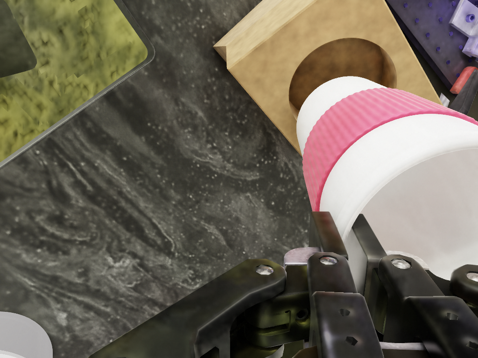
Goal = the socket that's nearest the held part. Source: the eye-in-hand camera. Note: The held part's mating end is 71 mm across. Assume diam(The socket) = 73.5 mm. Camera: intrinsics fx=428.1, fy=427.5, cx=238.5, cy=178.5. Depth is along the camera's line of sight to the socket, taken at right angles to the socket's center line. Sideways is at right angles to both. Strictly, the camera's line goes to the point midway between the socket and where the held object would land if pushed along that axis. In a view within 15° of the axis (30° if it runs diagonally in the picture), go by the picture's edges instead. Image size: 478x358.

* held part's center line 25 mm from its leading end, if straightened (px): x=353, y=142
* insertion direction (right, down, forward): [-0.03, -0.58, 0.81]
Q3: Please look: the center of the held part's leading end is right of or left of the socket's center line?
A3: left
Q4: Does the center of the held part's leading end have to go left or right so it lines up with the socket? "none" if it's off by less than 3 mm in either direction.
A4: right
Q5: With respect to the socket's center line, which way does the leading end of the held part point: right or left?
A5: left
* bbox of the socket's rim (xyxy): [288, 38, 396, 138]
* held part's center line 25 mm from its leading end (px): x=353, y=135
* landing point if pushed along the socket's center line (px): x=341, y=119
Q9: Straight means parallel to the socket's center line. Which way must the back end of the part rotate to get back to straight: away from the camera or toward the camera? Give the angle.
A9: Away from the camera, 10°
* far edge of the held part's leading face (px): x=364, y=161
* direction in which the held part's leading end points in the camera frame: [-0.03, -0.41, 0.91]
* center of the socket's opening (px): x=342, y=91
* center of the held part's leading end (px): x=344, y=124
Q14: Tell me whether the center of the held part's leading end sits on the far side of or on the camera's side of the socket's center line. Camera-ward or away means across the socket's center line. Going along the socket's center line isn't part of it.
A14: far side
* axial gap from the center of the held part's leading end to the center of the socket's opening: 0.007 m
